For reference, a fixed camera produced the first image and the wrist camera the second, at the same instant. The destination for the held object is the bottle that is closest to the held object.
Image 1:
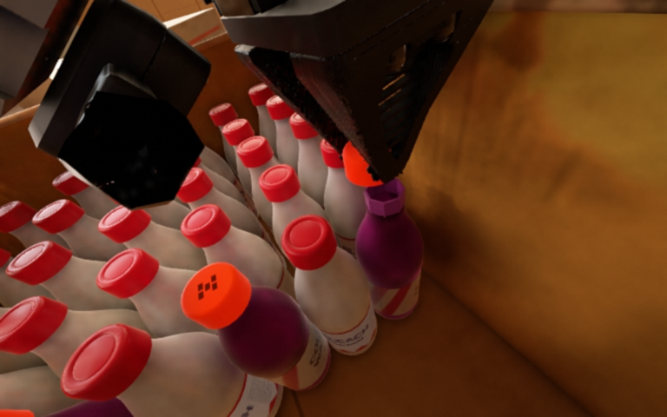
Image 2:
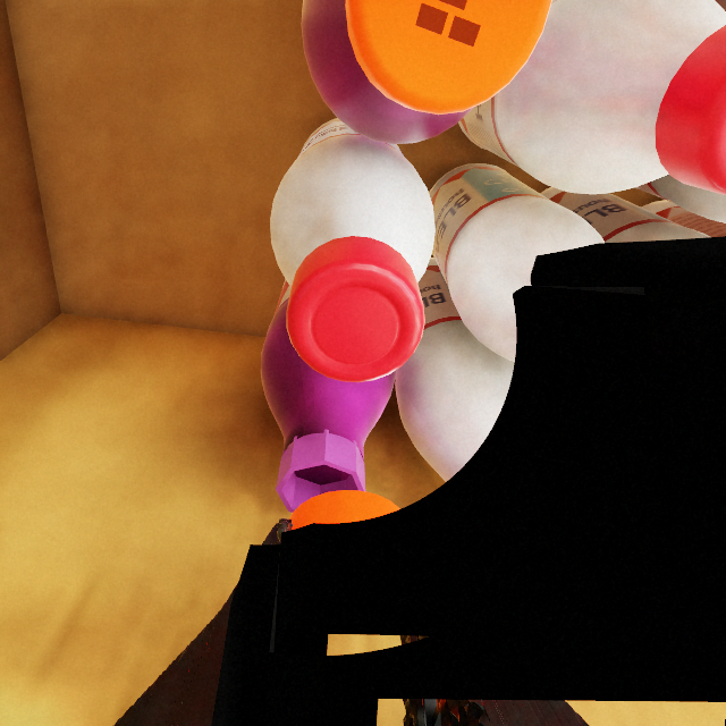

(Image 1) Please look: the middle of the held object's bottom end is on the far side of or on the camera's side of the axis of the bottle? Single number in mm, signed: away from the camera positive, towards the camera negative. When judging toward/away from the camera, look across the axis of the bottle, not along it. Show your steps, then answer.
Image 1: leading end at [371, 169], bottle at [383, 189]
Image 2: leading end at [347, 530], bottle at [321, 492]
Let g be the gap along the axis, d the offset away from image 1's camera, and s the offset to the right in image 1
s ≈ -6.4 mm
In image 1 it looks 12.5 mm out along the axis: 0.73 g + 0.69 d + 0.02 s = 12.5
In image 2 it looks 7.3 mm across the axis (right is positive): 0.75 d - 0.66 s = 7.3
Solving: g = 13.4 mm, d = 4.1 mm
So: 4.1

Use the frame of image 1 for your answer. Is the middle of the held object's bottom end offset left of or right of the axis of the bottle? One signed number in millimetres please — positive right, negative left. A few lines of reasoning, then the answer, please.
Leading end at [371, 169], bottle at [383, 189]
Gap along the axis ≈ 13.4 mm
Pushed straight on, it lands at [373, 185]
Its miss has a component of 10.5 px left
Scale that way ≈ 1.64 px/mm
Offset = 10.5 / 1.64 = 6.4 mm
So: -6.4

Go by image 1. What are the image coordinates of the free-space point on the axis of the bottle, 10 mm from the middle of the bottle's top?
[383, 176]

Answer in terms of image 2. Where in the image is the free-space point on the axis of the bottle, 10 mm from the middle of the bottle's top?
[319, 522]

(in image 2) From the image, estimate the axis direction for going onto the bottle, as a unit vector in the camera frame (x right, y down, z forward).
[-0.03, -0.55, 0.84]

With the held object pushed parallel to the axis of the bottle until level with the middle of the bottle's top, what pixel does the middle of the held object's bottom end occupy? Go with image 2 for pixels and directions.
[347, 488]
